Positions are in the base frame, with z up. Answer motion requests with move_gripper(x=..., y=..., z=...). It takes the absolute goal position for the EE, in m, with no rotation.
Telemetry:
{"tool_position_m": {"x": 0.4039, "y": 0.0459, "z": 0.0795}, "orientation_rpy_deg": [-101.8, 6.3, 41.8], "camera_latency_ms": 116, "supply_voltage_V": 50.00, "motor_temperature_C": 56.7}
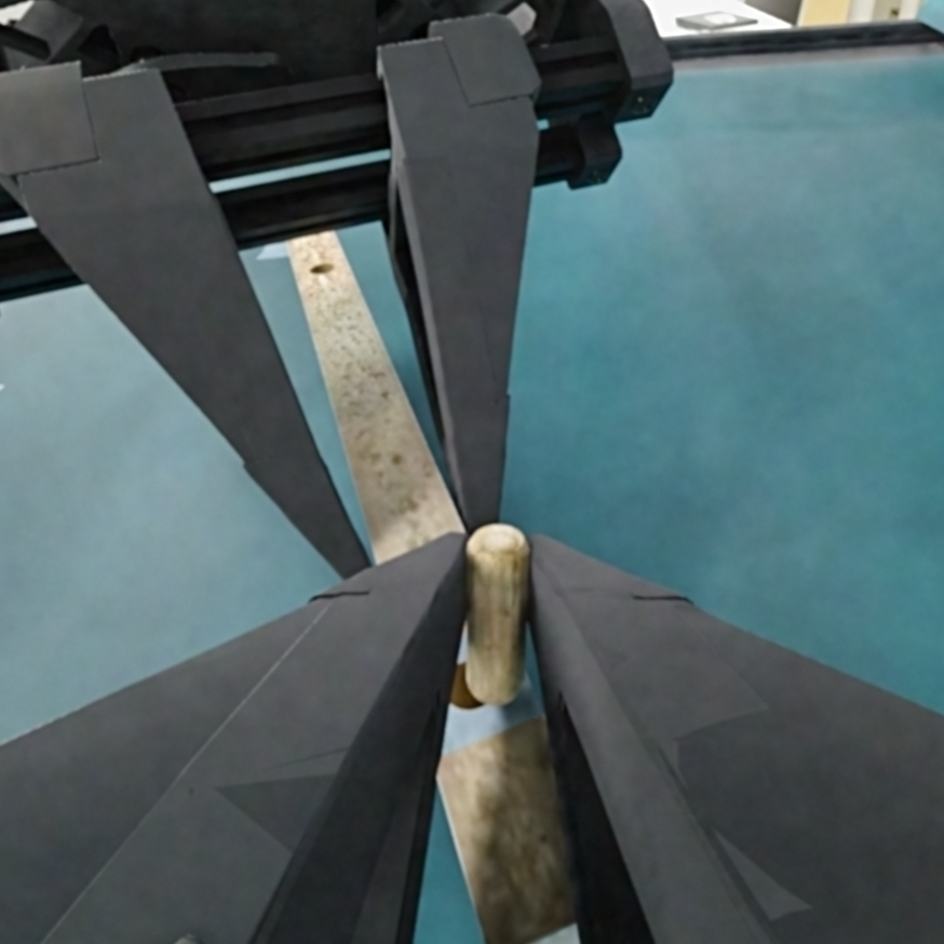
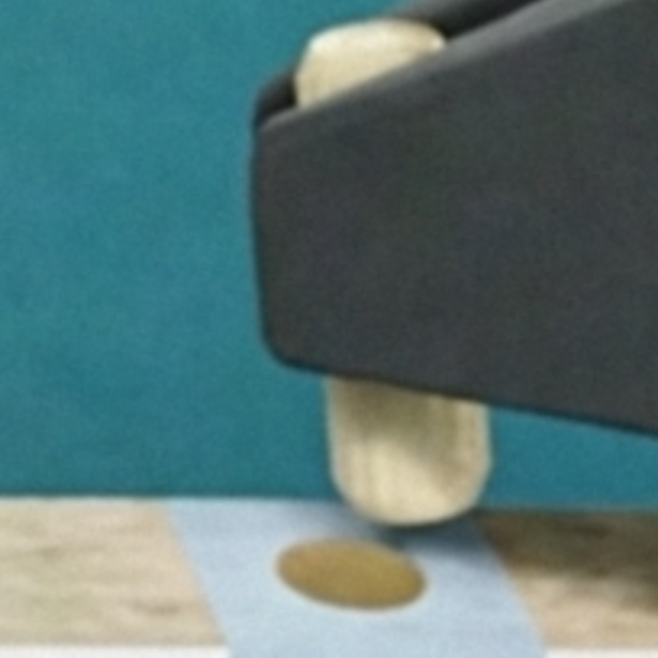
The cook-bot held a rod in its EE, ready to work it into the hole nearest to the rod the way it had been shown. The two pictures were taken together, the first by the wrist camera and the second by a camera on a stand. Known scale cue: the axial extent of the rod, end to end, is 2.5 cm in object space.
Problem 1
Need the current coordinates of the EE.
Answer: {"x": 0.4039, "y": 0.0459, "z": 0.0795}

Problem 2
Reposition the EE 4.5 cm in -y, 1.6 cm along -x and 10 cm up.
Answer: move_gripper(x=0.3879, y=0.0009, z=0.1795)

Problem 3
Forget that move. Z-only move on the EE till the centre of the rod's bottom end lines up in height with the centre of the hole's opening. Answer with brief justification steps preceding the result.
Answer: Now at {"x": 0.4039, "y": 0.0459, "z": 0.0795}
Move by {"x": 0.0000, "y": 0.0000, "z": -0.0029}
x: 0.4039 + 0.0000 = 0.4039
y: 0.0459 + 0.0000 = 0.0459
z: 0.0795 - 0.0029 = 0.0766
Answer: move_gripper(x=0.4039, y=0.0459, z=0.0766)

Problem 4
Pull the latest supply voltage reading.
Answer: 50.00 V
